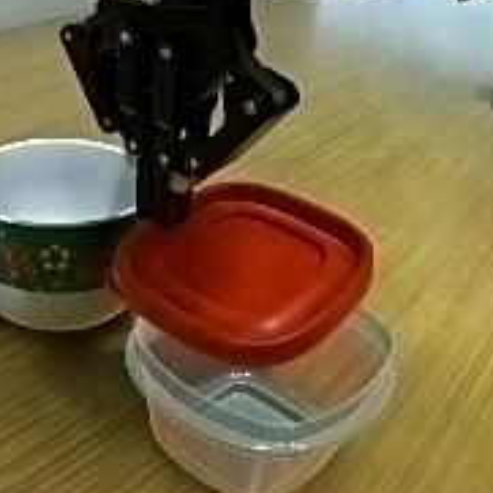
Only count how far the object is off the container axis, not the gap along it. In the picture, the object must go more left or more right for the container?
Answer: More right
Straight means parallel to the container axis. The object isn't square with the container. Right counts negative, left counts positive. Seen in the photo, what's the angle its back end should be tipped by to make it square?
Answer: -4.2°
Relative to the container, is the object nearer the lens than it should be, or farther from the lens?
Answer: Farther
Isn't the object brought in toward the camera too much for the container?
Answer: No
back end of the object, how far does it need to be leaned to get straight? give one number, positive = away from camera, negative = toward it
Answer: +8.4°
